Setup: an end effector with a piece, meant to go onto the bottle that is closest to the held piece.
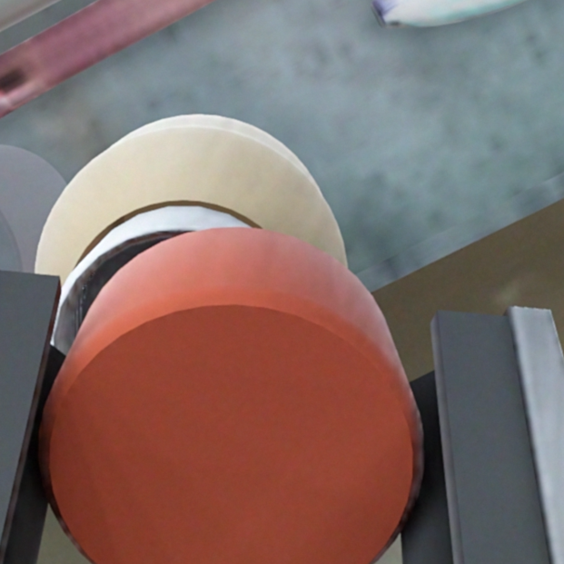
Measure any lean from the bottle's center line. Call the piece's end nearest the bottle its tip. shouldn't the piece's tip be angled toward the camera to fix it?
no
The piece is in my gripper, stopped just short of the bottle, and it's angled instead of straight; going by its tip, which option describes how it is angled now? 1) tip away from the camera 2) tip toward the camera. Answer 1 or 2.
2
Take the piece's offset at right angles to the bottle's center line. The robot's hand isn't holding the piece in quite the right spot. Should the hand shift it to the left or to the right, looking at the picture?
It should shift it to the left.
